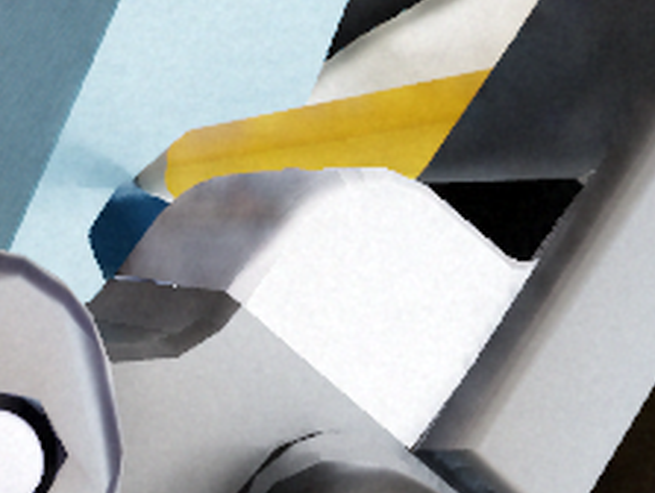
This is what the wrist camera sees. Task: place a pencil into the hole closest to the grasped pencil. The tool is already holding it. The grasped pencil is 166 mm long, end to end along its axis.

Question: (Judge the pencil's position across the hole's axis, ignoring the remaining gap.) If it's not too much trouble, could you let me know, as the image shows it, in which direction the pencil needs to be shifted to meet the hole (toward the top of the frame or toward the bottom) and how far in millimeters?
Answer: Toward the bottom of the frame, 5.8 mm
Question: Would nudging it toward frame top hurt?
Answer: Yes
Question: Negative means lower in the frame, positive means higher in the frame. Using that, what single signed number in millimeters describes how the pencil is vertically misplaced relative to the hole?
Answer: +5.8 mm
